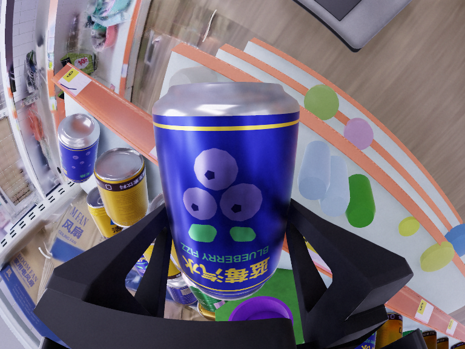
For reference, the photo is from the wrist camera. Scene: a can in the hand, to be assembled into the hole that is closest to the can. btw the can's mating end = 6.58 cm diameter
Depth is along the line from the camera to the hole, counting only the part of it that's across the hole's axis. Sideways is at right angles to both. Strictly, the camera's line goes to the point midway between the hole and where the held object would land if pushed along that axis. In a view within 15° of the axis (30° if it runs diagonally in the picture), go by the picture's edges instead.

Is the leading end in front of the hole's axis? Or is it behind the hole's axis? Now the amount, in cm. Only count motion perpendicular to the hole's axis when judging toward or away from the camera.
in front, 0.02 cm

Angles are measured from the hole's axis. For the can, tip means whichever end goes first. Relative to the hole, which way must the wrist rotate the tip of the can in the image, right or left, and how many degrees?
Right, 15 degrees

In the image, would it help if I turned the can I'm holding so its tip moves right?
Yes

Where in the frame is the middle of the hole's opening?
[259, 323]

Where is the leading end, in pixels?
[229, 268]

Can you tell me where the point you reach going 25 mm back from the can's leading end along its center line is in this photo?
[228, 243]

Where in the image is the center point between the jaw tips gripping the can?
[227, 208]

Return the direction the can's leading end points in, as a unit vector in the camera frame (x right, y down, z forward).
[0.01, 0.91, 0.41]

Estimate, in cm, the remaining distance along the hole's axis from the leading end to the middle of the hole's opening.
Can't tell exactly from this far: roughly 10.70 to 13.30 cm. A closer look would settle it.

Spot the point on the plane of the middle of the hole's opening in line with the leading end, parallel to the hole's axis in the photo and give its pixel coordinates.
[258, 324]

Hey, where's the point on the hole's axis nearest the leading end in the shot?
[230, 267]

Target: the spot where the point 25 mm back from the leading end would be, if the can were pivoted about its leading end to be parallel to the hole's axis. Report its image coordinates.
[218, 245]
